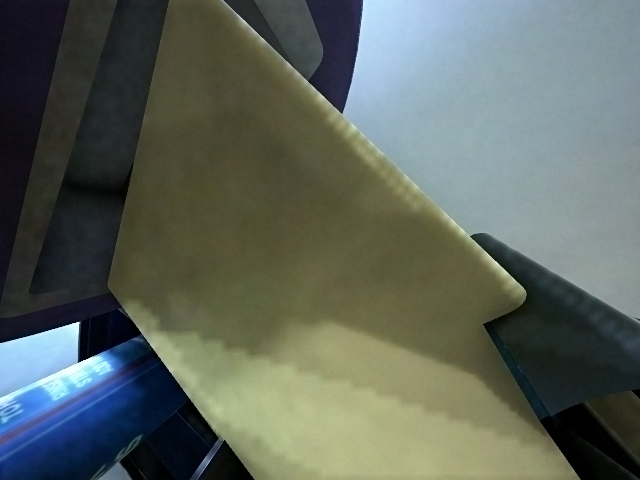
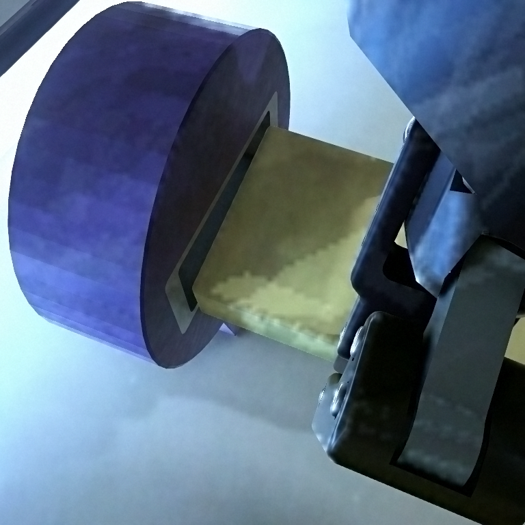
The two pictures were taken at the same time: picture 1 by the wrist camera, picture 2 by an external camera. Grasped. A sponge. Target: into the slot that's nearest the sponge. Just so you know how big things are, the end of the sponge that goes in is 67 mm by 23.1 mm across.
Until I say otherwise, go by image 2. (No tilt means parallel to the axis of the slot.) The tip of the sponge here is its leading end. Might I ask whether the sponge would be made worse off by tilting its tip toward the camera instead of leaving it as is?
Yes
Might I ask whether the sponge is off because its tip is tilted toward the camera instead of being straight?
Yes
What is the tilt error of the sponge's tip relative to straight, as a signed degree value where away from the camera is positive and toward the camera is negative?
-4°
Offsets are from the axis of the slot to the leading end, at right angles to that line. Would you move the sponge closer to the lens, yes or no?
Yes
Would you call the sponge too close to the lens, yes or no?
No
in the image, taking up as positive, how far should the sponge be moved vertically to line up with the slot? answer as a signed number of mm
+2.4 mm
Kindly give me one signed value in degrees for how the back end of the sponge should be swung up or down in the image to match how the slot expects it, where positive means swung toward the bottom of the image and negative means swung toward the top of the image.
-2°
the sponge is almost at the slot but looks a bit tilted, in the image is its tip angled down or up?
its tip is angled up.
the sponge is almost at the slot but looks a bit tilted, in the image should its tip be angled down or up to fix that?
its tip should be angled down.
